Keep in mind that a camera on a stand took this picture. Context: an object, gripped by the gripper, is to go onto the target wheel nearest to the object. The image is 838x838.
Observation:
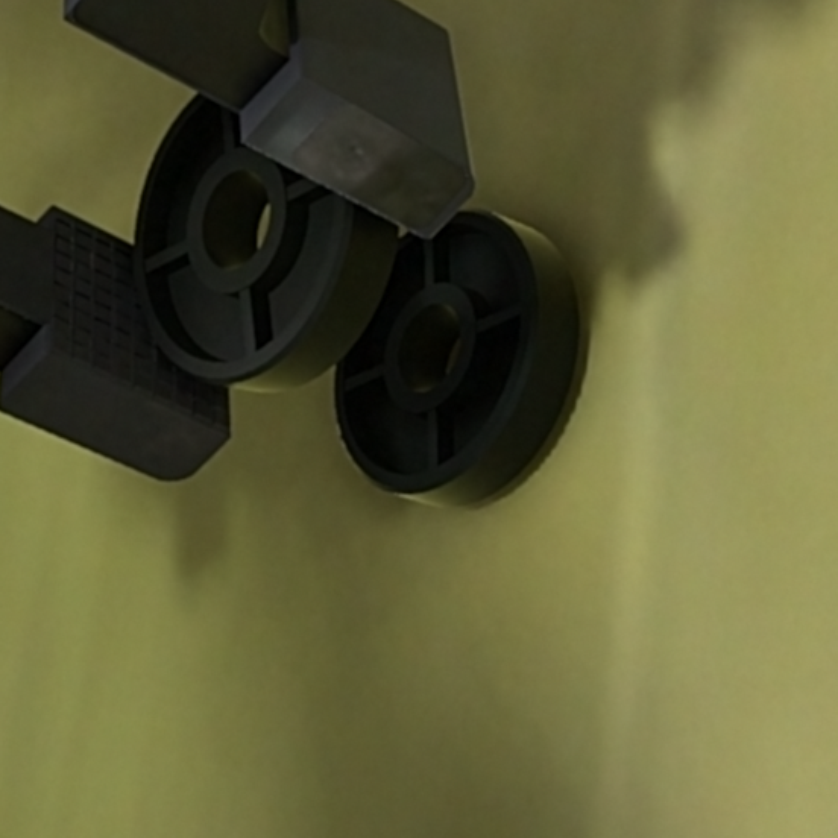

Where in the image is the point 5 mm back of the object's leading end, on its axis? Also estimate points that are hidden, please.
(245, 221)

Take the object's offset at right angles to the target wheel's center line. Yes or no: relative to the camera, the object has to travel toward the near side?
No

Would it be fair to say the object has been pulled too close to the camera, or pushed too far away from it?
pulled

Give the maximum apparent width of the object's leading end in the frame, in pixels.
324 px

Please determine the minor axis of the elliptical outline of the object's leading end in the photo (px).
212 px

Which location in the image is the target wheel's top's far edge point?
(343, 315)

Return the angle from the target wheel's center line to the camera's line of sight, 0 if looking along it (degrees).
50.6 degrees

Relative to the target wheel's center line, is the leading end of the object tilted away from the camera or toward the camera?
away

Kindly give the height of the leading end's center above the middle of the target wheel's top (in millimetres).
22.1 mm

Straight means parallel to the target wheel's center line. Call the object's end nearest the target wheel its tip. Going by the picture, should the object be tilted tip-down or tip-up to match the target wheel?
tip-down

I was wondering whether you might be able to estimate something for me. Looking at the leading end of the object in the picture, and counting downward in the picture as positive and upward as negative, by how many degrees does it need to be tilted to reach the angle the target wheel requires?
+6.2°

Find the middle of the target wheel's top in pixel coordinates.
(428, 347)

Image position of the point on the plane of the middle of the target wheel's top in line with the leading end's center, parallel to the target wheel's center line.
(481, 303)

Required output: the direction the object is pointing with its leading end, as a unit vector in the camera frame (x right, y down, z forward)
[0.65, 0.20, 0.73]

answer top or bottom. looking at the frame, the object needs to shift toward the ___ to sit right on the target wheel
bottom

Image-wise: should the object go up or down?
Down

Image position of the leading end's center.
(291, 231)

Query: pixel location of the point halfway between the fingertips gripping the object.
(300, 255)

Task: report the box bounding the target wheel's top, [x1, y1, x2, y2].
[329, 205, 534, 494]
